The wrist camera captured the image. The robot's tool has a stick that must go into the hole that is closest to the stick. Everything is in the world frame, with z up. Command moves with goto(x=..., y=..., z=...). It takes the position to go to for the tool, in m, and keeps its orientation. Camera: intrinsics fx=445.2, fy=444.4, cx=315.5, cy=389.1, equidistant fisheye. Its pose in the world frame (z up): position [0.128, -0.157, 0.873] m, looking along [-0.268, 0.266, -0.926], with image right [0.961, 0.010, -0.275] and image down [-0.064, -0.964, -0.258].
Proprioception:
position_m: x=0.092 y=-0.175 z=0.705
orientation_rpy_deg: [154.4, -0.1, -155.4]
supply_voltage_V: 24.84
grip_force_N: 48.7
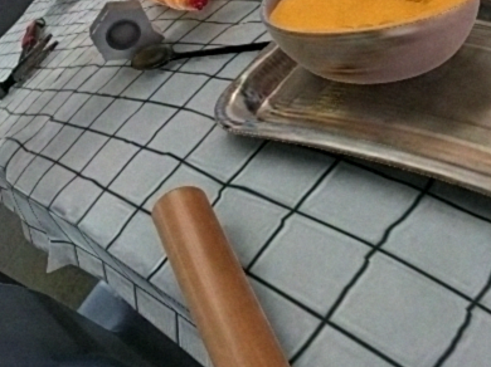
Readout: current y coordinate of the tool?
-0.175
